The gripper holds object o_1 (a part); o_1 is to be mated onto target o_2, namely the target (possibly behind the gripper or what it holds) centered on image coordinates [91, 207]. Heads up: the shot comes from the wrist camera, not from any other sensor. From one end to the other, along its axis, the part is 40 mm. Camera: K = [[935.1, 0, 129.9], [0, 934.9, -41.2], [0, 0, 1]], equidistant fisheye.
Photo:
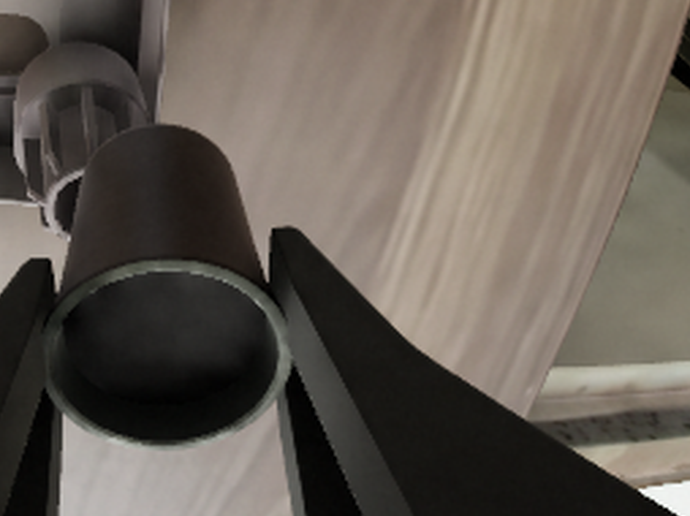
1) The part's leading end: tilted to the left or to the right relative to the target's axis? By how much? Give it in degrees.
right, 6.3°
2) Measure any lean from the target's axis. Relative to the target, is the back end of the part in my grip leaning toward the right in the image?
No
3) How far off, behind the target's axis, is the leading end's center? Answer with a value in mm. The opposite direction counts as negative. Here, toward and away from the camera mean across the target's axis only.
-3.1
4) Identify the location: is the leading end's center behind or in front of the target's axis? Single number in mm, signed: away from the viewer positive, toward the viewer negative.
-3.1
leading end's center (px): (158, 189)
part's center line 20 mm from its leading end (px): (161, 264)
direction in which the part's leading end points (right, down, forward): [0.00, -0.26, 0.97]
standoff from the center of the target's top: 3.9 mm
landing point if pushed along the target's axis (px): (154, 176)
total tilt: 6.4°
